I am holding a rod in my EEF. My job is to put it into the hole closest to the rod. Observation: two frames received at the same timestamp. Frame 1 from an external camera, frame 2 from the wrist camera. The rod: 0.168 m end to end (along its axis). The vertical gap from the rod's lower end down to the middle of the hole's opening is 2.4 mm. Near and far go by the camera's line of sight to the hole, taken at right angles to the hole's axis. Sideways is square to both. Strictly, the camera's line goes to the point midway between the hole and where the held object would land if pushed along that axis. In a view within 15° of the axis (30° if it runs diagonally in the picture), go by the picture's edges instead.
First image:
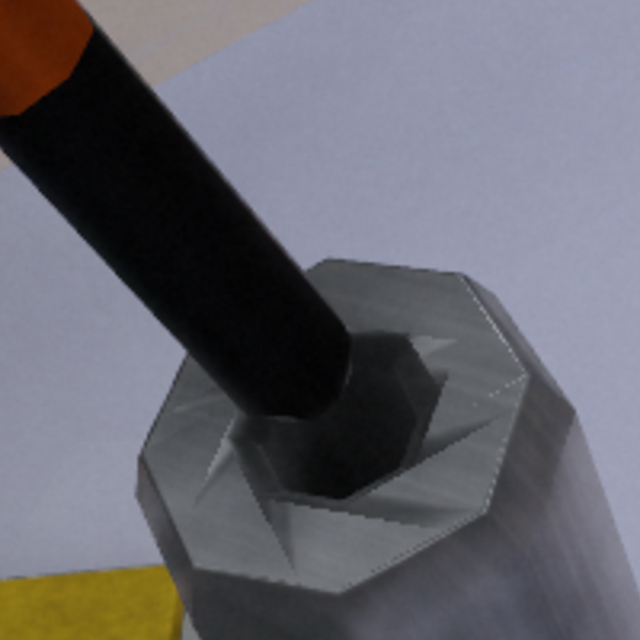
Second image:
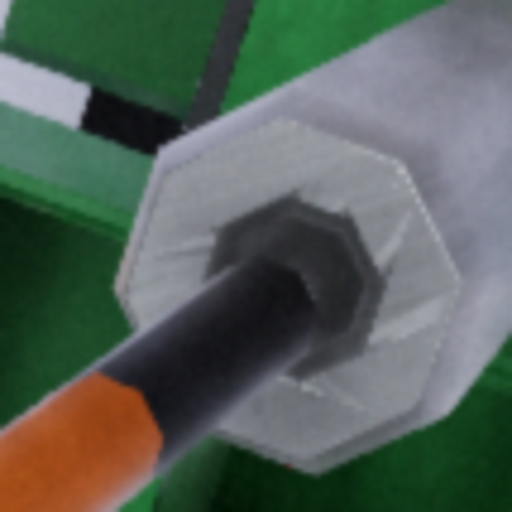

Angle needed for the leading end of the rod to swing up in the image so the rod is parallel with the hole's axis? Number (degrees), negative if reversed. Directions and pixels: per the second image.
-8
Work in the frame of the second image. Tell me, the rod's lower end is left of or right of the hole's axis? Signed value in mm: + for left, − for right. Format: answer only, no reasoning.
0.1
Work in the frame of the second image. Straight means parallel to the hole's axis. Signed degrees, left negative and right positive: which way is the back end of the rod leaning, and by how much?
-11°
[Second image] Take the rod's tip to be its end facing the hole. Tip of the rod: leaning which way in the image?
Right
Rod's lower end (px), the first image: (316, 390)
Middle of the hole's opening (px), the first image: (332, 413)
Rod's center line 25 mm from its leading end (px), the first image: (59, 96)
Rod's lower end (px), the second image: (282, 299)
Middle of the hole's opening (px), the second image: (291, 290)
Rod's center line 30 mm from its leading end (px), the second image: (86, 449)
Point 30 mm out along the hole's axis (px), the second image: (189, 373)
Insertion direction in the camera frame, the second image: [0.20, -0.10, 0.97]
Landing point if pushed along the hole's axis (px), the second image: (289, 293)
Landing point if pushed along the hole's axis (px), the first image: (328, 414)
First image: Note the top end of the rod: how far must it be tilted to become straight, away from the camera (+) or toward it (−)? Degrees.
-7°
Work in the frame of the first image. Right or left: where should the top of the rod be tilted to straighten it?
right
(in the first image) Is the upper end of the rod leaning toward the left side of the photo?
Yes
